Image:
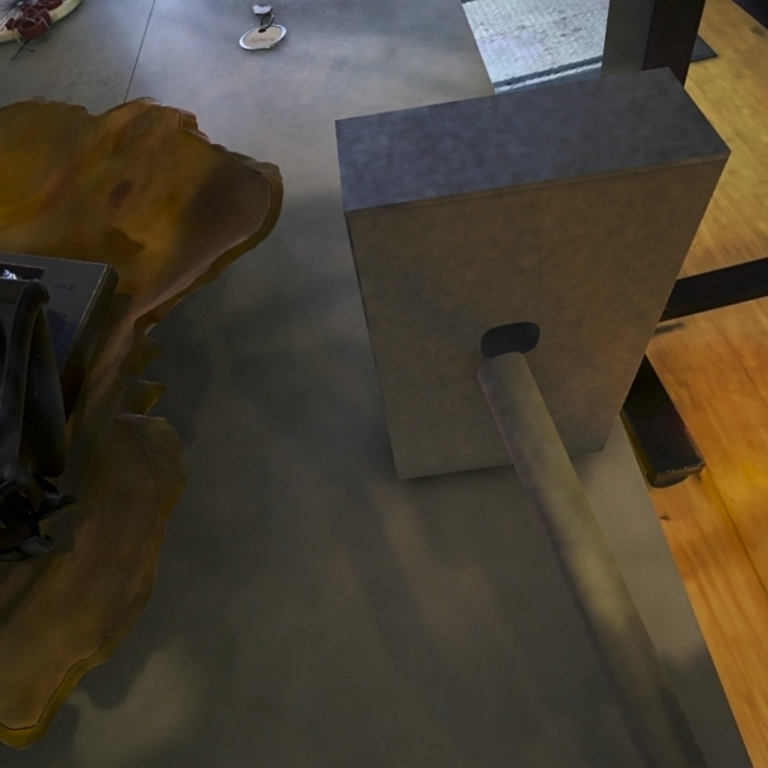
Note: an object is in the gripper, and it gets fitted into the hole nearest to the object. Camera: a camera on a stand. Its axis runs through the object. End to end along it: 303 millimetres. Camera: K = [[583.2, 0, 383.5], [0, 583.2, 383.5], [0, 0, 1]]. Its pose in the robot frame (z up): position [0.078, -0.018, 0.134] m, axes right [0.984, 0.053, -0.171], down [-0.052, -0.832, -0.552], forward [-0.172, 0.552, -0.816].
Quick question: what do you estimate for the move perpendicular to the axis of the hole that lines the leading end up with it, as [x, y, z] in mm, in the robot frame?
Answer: [3.8, 0.6, -0.1]
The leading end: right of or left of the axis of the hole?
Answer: left
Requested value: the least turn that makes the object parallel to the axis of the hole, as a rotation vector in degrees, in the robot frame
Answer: [-11, -2, -9]
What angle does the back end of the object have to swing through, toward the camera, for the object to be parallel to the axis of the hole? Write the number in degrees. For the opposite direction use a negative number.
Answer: +13
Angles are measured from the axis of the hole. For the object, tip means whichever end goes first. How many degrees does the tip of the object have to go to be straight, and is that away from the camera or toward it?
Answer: 13°, away from the camera
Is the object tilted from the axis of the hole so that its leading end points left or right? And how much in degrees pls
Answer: left, 7 degrees
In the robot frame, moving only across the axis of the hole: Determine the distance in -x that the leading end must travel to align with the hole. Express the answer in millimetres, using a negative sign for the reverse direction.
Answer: -3.8
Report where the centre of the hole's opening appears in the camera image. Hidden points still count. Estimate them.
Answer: (509, 340)
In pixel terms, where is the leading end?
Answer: (498, 362)
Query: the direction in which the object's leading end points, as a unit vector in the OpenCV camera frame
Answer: [-0.29, -0.87, 0.41]
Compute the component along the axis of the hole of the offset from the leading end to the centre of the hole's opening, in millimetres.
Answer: 5.3 mm
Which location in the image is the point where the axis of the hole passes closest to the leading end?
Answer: (515, 359)
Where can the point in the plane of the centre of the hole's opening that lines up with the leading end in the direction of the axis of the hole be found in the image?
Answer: (493, 343)
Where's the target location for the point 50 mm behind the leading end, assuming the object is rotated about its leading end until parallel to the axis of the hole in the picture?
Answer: (558, 587)
